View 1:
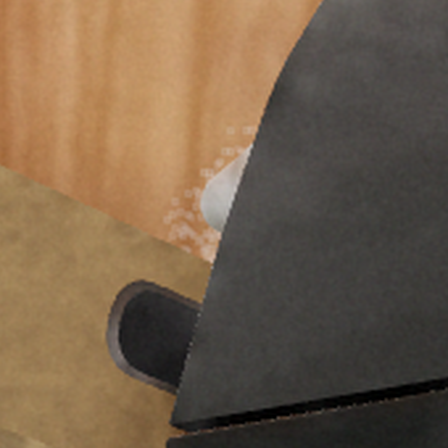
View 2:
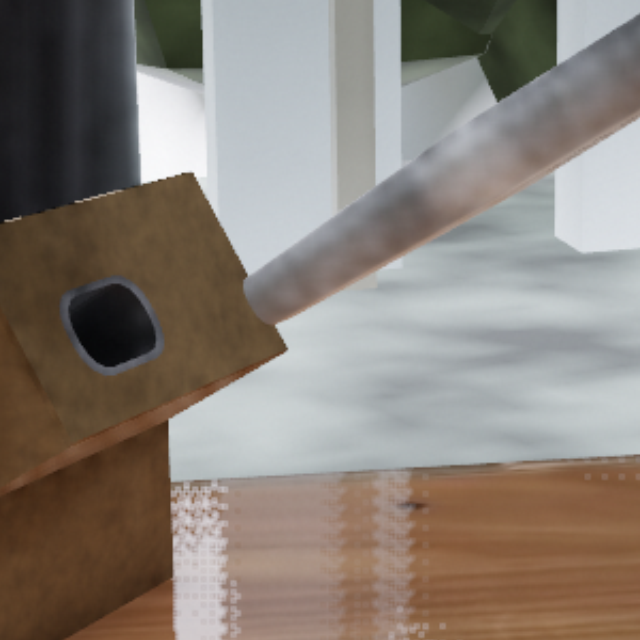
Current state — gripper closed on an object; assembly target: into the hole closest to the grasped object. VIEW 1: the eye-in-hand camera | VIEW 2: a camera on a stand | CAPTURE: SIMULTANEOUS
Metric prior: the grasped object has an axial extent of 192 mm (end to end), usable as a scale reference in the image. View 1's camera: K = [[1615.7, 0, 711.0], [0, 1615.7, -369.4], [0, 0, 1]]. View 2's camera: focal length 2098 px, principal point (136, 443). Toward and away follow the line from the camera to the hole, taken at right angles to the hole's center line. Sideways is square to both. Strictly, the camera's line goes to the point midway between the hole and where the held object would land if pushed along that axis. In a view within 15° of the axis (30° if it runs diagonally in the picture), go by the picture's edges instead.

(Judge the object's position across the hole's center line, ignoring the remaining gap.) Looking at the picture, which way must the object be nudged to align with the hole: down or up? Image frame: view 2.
Up
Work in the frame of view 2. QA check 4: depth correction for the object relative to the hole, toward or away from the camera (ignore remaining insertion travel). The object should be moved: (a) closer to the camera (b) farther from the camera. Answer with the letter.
a
